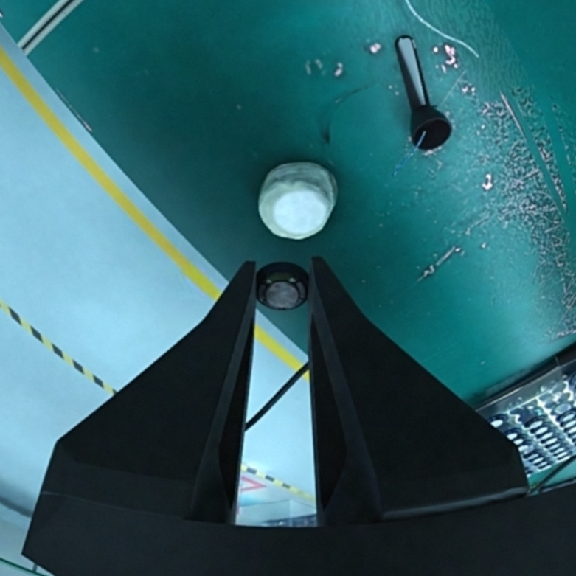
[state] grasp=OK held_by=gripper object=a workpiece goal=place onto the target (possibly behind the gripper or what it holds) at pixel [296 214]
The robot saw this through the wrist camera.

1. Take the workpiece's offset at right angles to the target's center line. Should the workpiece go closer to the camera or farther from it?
Closer
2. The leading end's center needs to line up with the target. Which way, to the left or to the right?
Right
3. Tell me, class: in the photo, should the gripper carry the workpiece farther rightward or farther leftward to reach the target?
It should carry it farther rightward.
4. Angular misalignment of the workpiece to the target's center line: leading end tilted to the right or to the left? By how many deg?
0 deg
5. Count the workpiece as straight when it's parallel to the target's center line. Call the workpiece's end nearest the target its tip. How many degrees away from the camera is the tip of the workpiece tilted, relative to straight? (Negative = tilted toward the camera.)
3°
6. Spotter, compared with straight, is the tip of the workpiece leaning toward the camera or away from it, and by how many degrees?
Away from the camera, 3°
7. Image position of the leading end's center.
(282, 283)
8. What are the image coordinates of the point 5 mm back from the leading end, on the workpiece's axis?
(281, 296)
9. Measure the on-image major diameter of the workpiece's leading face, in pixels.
59 px
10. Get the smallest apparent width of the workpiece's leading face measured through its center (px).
43 px
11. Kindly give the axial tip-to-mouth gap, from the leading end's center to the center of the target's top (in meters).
0.0301 m
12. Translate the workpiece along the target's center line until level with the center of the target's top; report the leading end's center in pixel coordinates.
(282, 218)
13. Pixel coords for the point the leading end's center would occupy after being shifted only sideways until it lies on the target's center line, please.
(299, 279)
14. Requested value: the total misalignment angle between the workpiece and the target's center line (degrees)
3 deg
